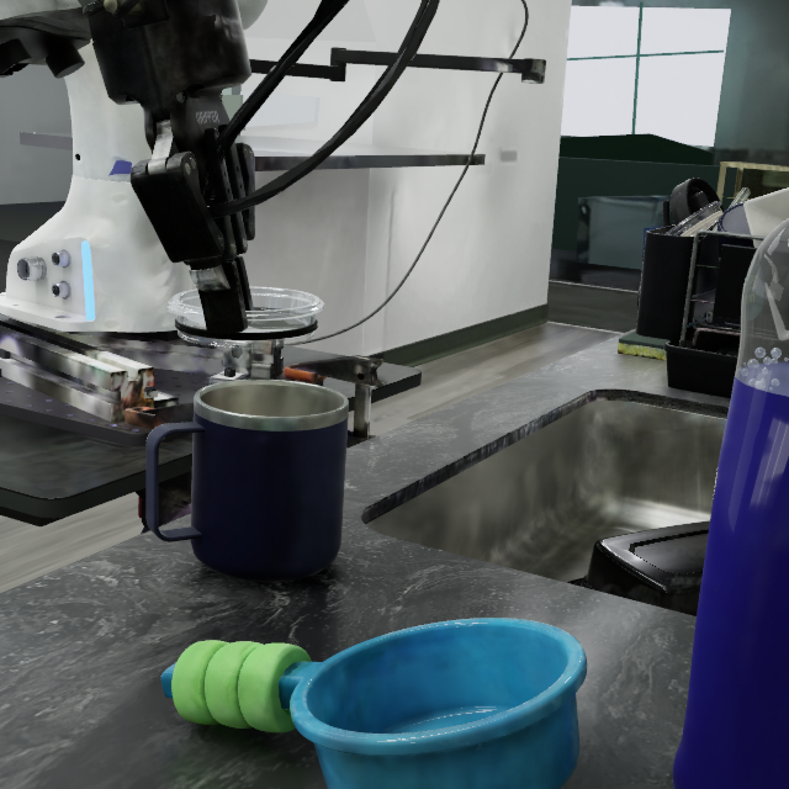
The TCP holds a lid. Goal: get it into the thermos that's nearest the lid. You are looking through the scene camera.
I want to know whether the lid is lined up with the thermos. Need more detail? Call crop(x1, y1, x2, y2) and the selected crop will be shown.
crop(60, 190, 380, 510)
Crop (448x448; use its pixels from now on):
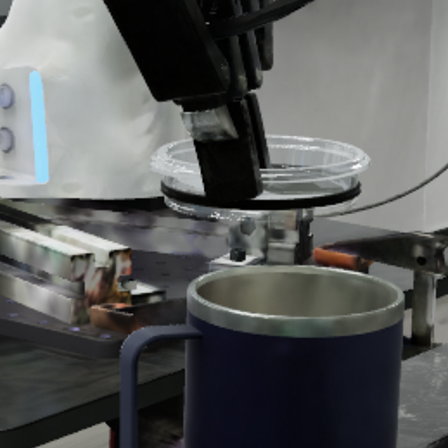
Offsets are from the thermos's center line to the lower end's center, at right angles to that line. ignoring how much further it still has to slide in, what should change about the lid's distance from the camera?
make it closer
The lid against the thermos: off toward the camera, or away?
away
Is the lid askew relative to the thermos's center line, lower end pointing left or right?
right
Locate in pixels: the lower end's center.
(261, 204)
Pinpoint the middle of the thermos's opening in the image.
(297, 289)
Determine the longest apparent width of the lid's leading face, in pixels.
191 px
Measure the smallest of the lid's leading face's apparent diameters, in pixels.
38 px
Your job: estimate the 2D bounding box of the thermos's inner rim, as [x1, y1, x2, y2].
[194, 265, 396, 316]
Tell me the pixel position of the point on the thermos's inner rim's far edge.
(296, 265)
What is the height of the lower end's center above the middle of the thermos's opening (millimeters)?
32.9 mm
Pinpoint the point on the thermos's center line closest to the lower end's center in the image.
(300, 212)
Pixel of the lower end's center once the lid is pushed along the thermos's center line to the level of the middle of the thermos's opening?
(258, 280)
